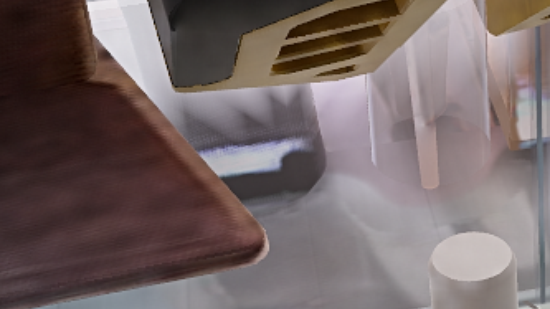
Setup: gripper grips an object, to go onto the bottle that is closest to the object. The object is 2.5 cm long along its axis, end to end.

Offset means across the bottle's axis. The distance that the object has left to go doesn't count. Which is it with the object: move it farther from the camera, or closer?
Move it closer to the camera, 1 mm.

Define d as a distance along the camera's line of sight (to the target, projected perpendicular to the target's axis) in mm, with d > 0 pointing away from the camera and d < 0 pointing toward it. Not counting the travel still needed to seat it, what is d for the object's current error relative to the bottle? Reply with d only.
1

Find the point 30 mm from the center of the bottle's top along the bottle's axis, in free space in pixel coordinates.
[459, 74]

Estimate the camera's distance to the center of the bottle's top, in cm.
18.1 cm

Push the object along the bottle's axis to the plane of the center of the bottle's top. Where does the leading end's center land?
[439, 254]

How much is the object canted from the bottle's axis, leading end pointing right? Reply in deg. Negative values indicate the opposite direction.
-1.3

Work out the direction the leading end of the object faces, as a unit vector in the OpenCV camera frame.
[0.06, 0.79, 0.61]

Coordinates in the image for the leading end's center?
[430, 149]

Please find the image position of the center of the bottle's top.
[471, 256]

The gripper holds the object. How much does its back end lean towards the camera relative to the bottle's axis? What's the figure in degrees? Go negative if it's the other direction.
3.6

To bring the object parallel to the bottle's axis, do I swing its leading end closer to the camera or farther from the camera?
Closer

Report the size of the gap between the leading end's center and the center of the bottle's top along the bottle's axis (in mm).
18
